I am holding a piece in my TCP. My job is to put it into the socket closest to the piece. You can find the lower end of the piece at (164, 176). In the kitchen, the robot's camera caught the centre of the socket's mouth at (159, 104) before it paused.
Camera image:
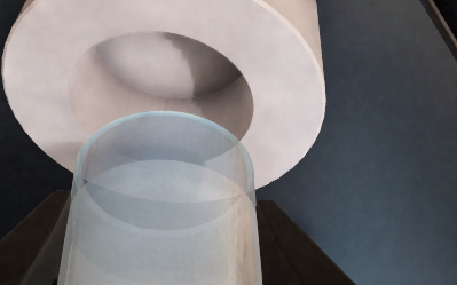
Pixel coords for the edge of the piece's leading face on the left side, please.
(74, 166)
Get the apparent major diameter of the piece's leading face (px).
179
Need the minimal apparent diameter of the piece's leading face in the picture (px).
125
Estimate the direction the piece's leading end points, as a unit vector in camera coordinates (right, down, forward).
[0.02, -0.54, 0.84]
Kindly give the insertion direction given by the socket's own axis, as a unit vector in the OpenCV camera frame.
[0.13, -0.60, 0.79]
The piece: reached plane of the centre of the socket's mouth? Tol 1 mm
No
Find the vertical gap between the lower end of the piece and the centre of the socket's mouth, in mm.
12
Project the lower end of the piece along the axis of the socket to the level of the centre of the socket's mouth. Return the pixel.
(171, 130)
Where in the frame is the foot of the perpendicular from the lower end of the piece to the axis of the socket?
(150, 149)
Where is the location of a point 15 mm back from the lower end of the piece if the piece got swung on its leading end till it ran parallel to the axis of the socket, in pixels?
(152, 244)
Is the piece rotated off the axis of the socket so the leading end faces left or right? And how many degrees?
6° left
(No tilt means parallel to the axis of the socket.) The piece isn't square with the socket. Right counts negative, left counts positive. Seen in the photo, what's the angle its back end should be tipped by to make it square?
6°
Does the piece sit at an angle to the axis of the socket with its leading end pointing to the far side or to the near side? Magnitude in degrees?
5° to the far side
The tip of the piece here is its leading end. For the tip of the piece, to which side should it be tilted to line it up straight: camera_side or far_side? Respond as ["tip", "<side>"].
["tip", "camera_side"]
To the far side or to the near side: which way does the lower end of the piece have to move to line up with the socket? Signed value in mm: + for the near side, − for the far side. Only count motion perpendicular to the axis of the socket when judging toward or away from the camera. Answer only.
+7
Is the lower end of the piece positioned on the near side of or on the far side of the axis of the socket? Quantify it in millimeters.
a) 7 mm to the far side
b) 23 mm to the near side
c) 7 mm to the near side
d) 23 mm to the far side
a
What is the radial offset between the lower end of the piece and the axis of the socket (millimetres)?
8
